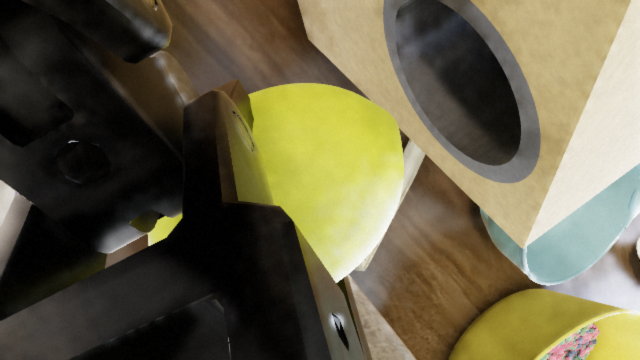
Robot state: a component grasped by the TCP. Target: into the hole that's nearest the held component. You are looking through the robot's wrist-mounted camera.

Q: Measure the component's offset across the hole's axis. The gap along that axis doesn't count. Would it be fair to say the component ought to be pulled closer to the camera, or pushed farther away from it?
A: pushed

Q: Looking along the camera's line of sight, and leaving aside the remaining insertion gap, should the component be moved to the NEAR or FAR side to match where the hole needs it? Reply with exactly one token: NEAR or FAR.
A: FAR
